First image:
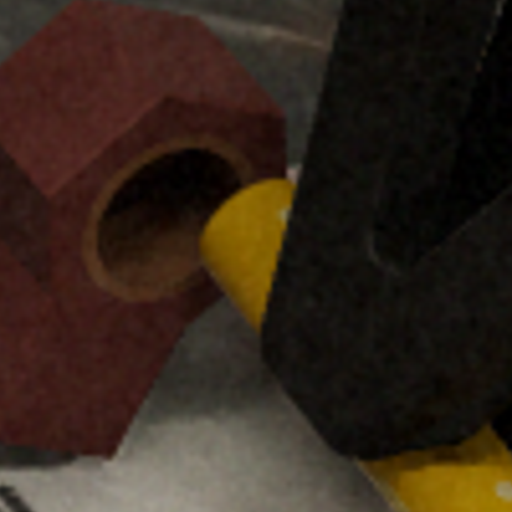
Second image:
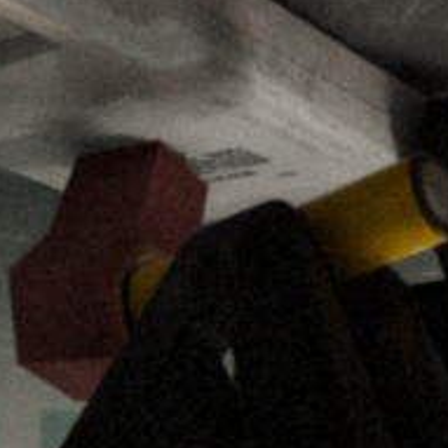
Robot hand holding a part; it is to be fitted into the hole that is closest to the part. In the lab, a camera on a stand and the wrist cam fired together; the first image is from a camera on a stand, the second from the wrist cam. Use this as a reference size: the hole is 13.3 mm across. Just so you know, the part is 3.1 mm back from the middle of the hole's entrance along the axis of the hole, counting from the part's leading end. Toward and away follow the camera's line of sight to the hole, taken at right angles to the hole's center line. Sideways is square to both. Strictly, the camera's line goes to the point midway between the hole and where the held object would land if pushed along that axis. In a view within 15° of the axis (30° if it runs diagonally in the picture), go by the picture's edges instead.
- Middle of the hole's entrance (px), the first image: [169, 218]
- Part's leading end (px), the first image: [243, 214]
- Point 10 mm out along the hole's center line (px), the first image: [228, 284]
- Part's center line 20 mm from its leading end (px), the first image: [371, 378]
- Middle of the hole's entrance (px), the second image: [152, 304]
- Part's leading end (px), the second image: [148, 308]
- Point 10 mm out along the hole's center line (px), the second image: [215, 297]
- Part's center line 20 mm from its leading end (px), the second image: [273, 261]
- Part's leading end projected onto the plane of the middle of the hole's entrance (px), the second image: [129, 310]
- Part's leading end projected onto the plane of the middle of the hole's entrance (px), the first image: [224, 193]
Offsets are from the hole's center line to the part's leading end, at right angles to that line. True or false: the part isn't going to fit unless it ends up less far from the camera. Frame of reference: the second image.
False
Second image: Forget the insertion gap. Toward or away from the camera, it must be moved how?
Away from the camera
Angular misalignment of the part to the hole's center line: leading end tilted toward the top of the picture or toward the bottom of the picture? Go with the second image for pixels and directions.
Down
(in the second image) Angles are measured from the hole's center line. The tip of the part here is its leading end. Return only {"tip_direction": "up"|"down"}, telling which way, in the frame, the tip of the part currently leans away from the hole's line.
{"tip_direction": "down"}
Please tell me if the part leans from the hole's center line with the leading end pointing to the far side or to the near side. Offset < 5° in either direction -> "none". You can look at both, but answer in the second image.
none
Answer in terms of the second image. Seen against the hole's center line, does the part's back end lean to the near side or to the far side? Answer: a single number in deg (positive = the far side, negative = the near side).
-2.8
